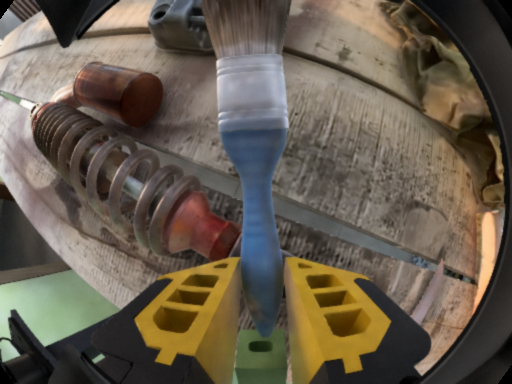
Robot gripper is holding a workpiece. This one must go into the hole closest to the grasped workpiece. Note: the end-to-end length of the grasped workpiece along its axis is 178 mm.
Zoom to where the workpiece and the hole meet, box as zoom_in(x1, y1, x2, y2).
zoom_in(210, 280, 310, 380)
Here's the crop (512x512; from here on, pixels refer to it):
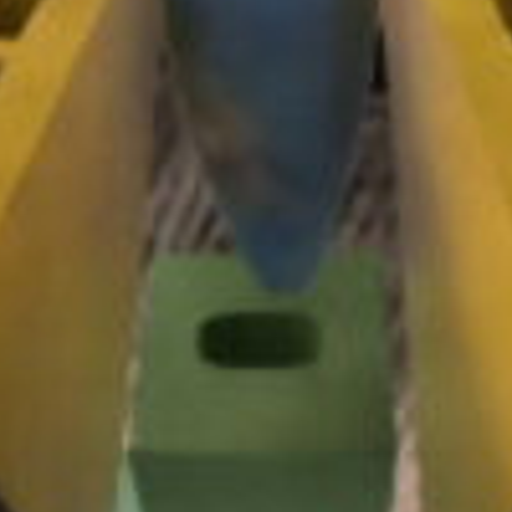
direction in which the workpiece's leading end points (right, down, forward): [0.06, 0.99, 0.13]
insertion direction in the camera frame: [0.04, 0.98, 0.20]
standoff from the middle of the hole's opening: 7 mm
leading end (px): (284, 290)

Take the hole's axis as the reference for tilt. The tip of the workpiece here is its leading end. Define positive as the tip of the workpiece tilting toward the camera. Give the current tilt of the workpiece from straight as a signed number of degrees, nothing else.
3.9
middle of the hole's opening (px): (260, 340)

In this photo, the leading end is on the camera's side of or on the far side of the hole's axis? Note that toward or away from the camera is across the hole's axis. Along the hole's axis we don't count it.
far side
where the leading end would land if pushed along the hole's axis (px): (285, 330)
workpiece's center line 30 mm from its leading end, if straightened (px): (278, 85)

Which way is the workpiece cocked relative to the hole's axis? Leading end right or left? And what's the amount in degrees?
right, 1.0°

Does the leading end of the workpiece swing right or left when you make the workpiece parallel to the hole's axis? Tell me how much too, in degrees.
left, 1.0°
